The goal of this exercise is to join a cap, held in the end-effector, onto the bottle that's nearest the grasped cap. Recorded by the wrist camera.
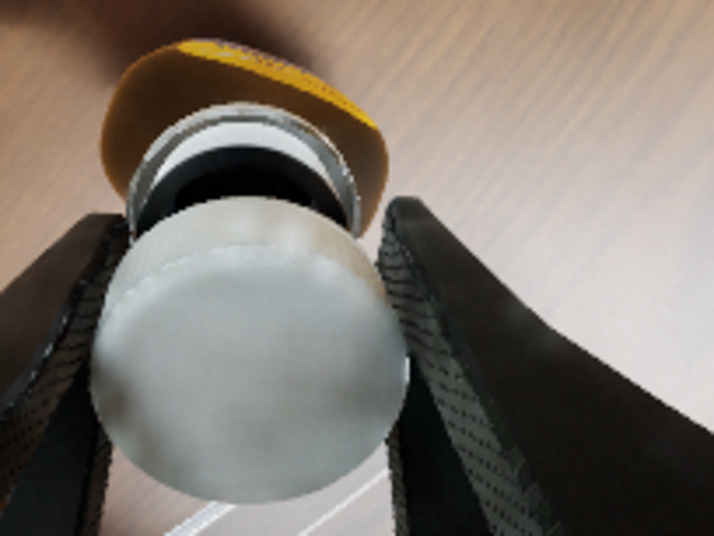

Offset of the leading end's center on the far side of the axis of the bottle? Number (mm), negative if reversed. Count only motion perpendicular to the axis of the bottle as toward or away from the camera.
7.2
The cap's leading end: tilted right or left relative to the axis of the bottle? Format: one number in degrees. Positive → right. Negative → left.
-1
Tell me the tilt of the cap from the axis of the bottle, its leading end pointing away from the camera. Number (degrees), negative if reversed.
-4
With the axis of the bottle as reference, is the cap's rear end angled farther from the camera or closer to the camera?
farther
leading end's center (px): (246, 327)
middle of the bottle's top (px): (241, 249)
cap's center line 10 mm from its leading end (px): (248, 370)
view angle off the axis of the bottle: 17°
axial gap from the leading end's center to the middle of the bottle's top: 6.5 mm
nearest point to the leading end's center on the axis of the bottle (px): (241, 266)
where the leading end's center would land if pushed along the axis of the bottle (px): (246, 306)
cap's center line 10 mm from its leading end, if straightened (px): (246, 364)
